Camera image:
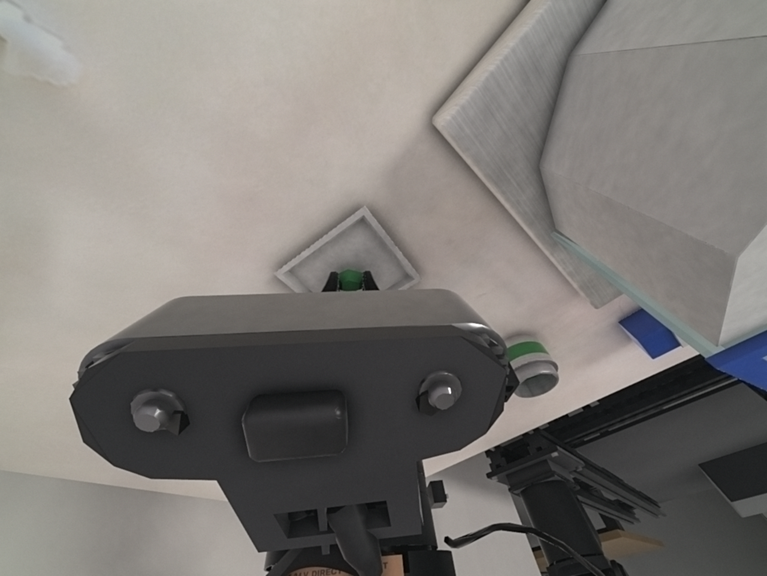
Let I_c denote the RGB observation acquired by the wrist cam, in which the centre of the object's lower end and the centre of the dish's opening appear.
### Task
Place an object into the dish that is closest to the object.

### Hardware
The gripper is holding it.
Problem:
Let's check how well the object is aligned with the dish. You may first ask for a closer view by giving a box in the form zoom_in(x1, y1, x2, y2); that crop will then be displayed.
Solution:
zoom_in(230, 130, 500, 400)
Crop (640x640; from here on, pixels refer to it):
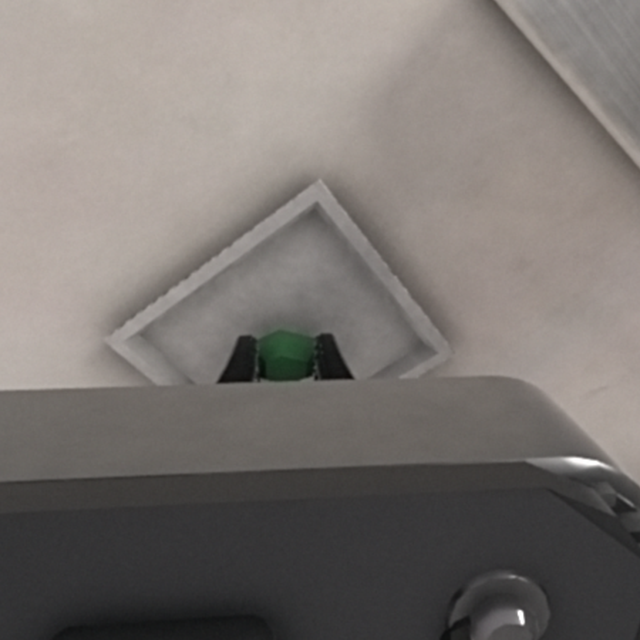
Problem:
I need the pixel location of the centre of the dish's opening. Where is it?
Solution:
(285, 347)
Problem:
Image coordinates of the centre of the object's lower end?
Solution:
(285, 348)
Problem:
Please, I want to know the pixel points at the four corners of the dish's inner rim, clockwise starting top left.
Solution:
(123, 342), (317, 201), (438, 352), (262, 458)
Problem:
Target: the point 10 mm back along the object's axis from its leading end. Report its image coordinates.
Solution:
(285, 365)
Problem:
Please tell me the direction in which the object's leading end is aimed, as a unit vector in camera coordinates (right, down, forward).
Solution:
[-0.09, -0.54, 0.83]
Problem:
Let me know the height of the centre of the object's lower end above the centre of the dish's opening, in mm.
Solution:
5 mm
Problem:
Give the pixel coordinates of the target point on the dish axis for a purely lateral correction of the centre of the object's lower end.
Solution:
(285, 356)
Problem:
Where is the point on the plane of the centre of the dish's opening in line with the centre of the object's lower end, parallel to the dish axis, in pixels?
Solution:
(285, 339)
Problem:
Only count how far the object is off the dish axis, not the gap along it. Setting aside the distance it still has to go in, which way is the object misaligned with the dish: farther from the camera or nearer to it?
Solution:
Nearer
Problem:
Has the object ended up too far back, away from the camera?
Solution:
No
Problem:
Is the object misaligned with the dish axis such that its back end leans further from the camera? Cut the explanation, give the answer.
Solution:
No
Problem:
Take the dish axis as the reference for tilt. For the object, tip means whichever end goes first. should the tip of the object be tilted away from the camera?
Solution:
no
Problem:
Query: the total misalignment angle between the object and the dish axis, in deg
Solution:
4 deg
